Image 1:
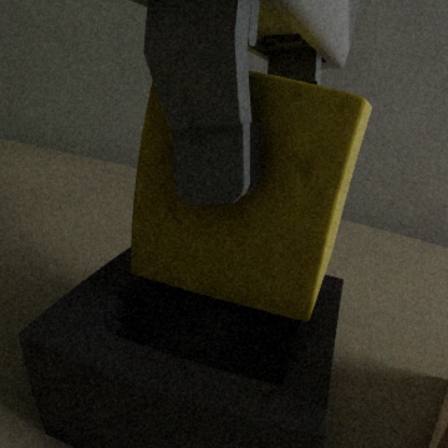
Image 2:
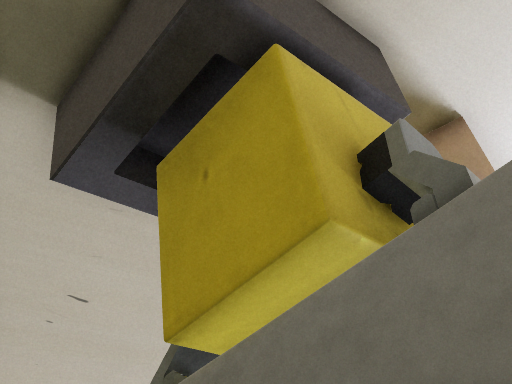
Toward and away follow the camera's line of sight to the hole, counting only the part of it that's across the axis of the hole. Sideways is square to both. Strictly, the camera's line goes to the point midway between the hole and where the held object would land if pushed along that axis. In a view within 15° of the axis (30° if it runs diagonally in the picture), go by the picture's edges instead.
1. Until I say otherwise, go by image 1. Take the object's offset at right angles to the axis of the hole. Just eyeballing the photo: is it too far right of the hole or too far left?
It's too far right.
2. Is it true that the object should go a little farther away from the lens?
No
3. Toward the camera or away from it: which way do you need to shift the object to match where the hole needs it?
Toward
